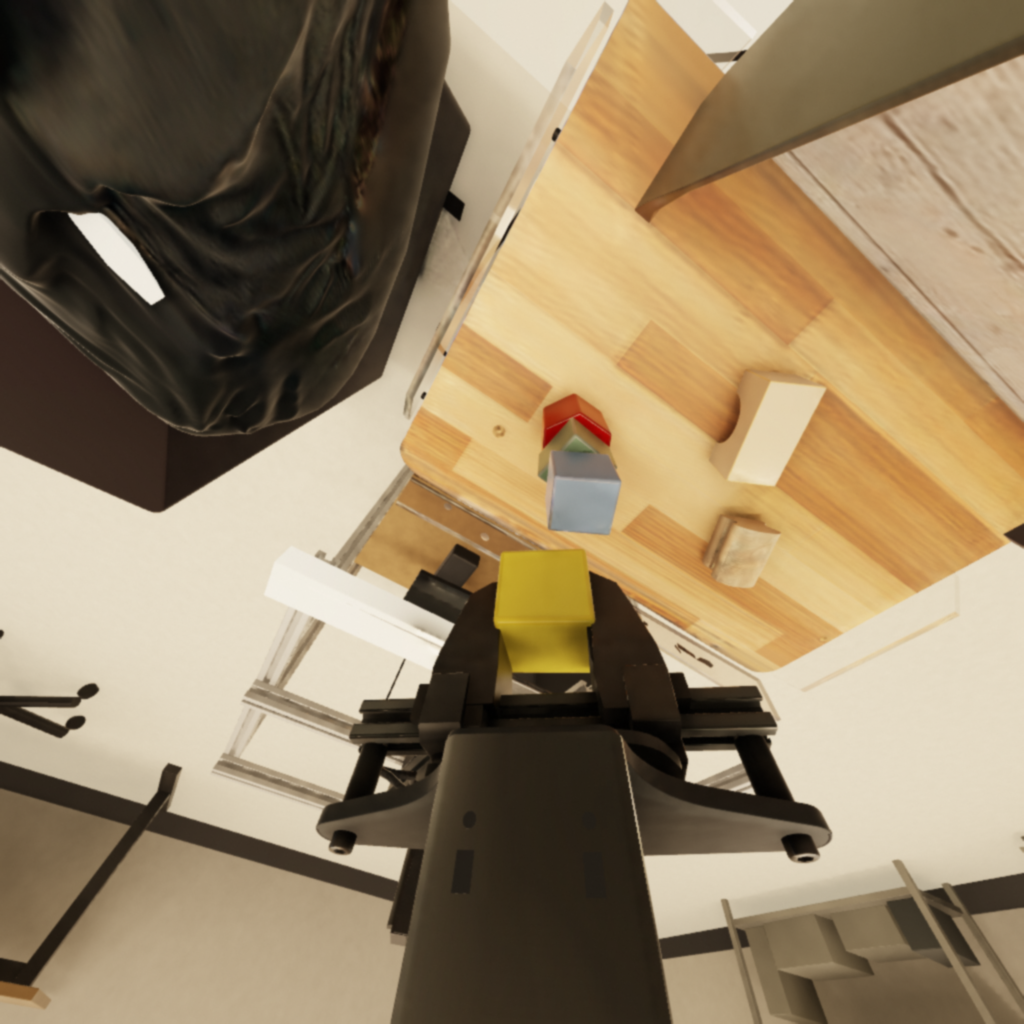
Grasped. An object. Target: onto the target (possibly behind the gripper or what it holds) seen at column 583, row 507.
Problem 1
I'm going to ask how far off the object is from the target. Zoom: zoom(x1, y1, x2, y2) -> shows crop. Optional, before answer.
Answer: zoom(390, 430, 680, 720)
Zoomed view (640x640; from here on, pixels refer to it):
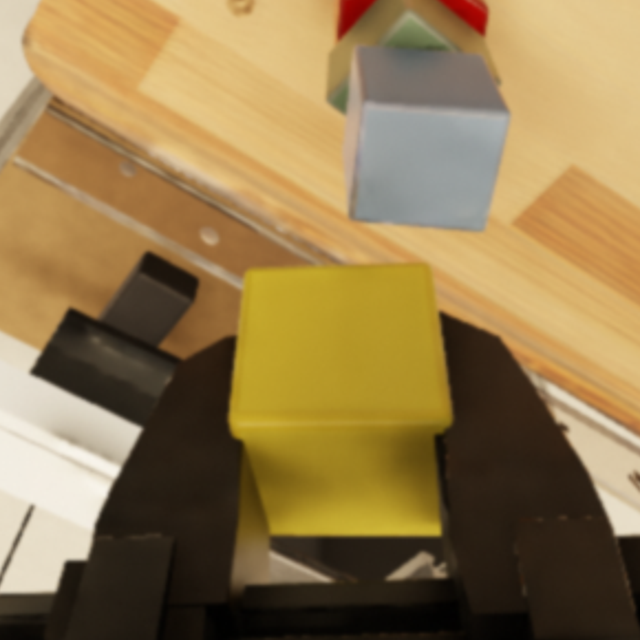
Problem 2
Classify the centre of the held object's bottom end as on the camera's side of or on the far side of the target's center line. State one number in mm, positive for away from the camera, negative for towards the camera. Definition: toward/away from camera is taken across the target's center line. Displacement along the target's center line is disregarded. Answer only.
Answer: 2.6
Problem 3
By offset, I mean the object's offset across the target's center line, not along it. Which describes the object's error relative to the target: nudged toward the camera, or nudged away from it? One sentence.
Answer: It's nudged away from the camera.
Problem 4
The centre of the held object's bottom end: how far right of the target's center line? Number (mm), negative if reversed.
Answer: -16.6
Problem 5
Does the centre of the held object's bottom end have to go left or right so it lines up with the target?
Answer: right
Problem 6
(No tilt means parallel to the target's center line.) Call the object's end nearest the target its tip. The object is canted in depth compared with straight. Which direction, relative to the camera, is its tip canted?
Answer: Toward the camera
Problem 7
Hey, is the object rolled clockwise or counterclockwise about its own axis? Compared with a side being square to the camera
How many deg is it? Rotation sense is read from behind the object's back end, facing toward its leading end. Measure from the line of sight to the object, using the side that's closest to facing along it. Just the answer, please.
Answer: counterclockwise, 4 degrees
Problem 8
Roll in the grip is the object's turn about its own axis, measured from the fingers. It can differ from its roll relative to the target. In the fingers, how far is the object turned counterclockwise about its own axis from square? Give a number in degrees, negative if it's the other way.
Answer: -2
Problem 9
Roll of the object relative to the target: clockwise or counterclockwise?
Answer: counterclockwise
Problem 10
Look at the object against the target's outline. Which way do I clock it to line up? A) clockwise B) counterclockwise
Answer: A
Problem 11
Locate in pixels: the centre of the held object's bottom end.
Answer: (342, 324)
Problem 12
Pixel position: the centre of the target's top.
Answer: (426, 171)
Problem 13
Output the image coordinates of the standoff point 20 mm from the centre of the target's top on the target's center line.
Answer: (434, 228)
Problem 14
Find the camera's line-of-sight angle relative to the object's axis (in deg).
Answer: 49 degrees
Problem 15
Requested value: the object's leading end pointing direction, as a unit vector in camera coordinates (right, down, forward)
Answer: [0.07, -0.63, 0.77]
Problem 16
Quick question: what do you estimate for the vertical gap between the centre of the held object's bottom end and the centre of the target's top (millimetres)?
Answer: 42.1 mm
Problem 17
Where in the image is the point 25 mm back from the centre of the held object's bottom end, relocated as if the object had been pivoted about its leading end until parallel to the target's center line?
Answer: (340, 445)
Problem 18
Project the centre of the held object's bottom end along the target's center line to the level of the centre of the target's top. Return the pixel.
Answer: (345, 186)
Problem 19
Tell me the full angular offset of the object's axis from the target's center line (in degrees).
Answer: 7 degrees
